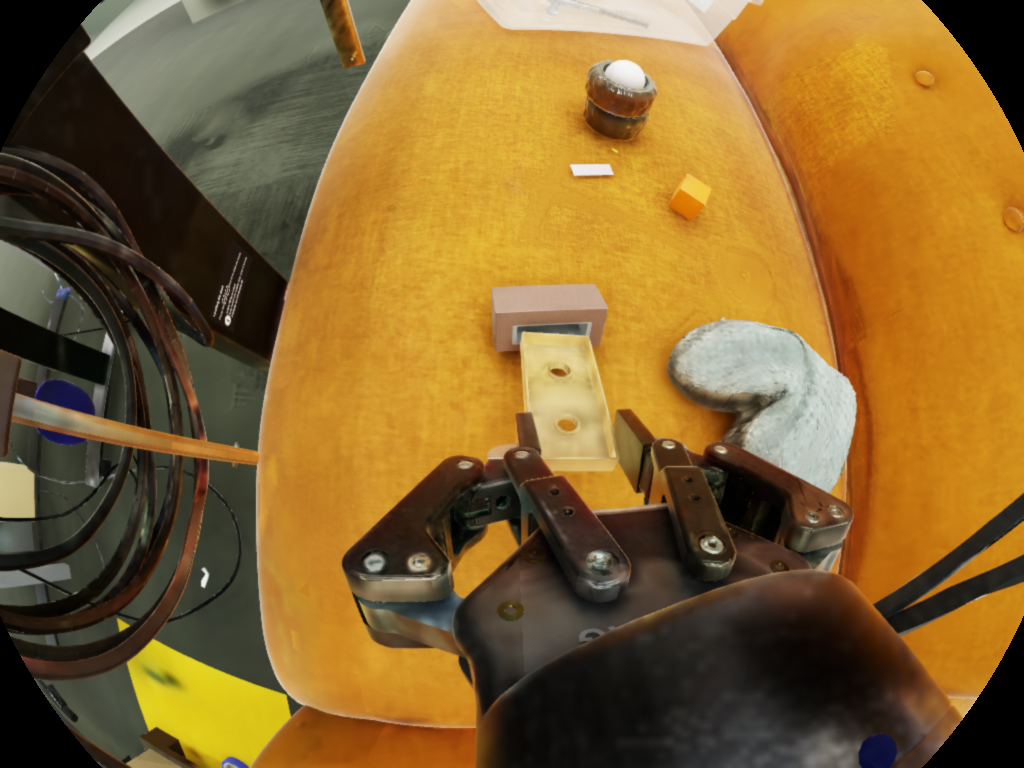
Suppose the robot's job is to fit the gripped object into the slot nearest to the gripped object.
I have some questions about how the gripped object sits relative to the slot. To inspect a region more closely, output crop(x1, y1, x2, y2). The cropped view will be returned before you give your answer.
crop(440, 290, 700, 550)
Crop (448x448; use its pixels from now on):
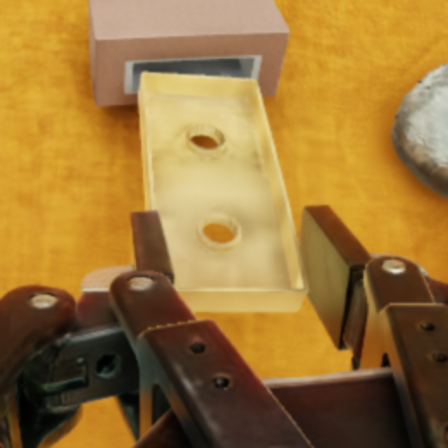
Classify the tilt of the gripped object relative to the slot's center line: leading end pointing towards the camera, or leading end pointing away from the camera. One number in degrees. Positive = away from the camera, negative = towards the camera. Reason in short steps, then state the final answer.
Leading end at [197, 85]
50 mm back along its center line: [214, 194]
If it were straight, that would be at [232, 195]
The difference has a component of 6.2 px towards the camera
At about 2.2 px/mm, that's 6.2 / 2.2 = 2.8 mm
Its rear end leans asin(2.8 / 50) = 3° that way, so its leading end points away from the camera
=> 3
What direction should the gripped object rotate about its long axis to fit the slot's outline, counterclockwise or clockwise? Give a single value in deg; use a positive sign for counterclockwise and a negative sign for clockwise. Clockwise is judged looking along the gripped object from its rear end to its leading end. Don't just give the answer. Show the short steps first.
Across its leading end, its midline runs from [139, 82] to [254, 89]
Matched to the slot, that would run from [139, 85] to [254, 86]
So it's rolled about 3° clockwise
=> 3
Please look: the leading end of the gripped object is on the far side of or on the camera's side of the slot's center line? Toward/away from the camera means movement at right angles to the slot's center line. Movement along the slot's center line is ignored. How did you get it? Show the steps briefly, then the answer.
Leading end at [197, 85], slot at [193, 74]
Gap along the axis ≈ 8.3 mm
Pushed straight in, it lands at [192, 70]
Its miss has a component of 3.8 px towards the camera
Scale that way ≈ 2.18 px/mm
Offset = 3.8 / 2.18 = 1.7 mm
=> Camera's side
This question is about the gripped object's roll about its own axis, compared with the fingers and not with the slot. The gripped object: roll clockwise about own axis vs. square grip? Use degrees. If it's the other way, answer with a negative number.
4
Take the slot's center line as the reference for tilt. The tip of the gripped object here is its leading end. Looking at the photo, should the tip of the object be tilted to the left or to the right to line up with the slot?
To the left.
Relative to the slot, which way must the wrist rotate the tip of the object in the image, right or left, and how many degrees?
Left, 5 degrees
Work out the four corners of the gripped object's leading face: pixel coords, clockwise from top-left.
[140, 71], [257, 78], [251, 100], [137, 93]
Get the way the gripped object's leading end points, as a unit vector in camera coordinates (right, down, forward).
[-0.02, -0.70, 0.71]
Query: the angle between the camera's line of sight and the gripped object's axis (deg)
38 degrees
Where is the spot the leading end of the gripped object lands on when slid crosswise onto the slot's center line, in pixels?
[198, 89]
